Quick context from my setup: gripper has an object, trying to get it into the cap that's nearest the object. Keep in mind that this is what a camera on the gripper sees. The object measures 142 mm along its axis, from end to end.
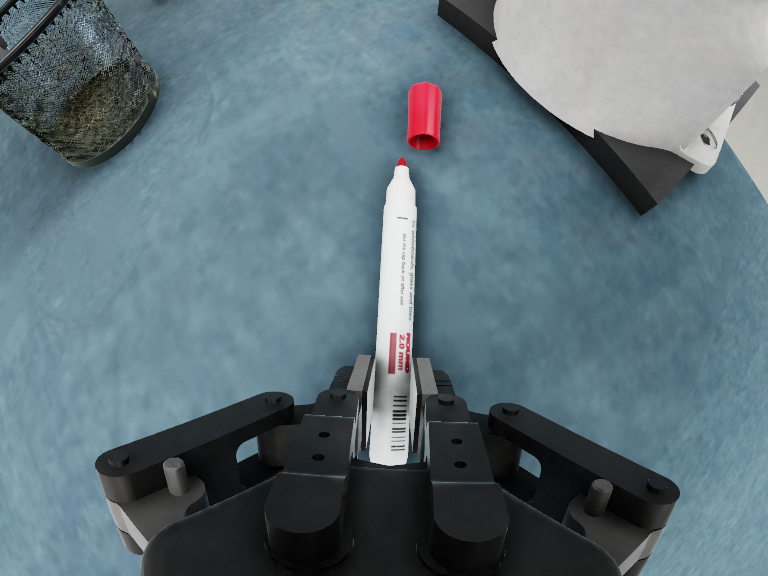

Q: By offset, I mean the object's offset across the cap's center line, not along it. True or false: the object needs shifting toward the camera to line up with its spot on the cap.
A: True
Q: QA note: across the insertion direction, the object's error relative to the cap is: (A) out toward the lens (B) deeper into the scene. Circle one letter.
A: B
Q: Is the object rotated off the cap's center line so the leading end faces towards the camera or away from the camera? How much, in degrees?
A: Away, 1°
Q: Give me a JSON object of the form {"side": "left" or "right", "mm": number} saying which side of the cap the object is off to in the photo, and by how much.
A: {"side": "left", "mm": 10}
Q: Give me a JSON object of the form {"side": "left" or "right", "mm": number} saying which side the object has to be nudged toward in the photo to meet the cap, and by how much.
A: {"side": "right", "mm": 10}
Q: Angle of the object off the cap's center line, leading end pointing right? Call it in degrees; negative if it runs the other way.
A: -1
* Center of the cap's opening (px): (423, 142)
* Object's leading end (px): (402, 158)
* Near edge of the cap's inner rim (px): (424, 134)
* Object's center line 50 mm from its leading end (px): (398, 259)
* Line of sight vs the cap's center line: 57°
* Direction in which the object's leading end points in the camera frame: [0.05, -0.97, 0.23]
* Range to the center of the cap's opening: 19.2 cm
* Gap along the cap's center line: 9 mm
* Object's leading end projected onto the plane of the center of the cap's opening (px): (403, 143)
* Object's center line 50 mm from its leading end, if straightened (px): (395, 259)
